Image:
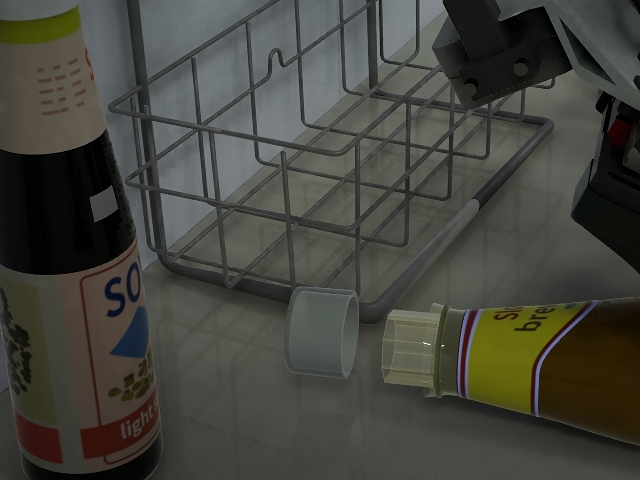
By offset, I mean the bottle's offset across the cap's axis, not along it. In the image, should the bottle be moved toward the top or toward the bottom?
Top
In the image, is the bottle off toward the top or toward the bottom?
Bottom
